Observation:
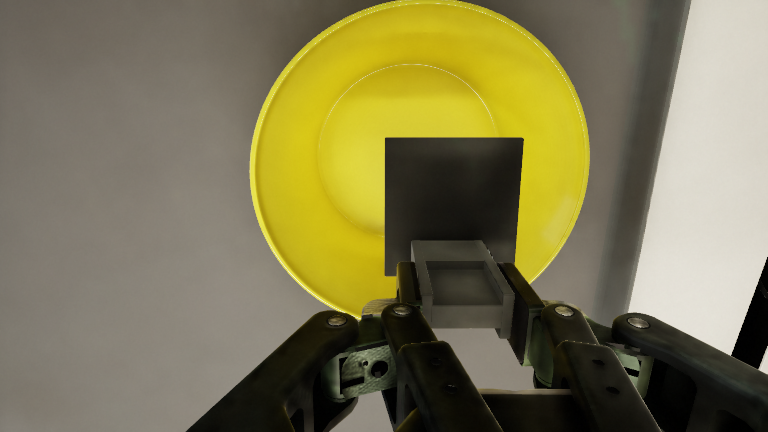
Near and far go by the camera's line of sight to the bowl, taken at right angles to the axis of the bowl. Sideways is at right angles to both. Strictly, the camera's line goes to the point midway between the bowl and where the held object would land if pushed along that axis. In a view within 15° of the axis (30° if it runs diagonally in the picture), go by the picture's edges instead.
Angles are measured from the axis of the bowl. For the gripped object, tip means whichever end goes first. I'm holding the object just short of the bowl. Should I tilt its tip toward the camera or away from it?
Toward the camera.
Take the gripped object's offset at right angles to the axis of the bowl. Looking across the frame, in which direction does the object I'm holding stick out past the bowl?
To the right.
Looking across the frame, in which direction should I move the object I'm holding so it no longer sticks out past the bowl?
To the left.
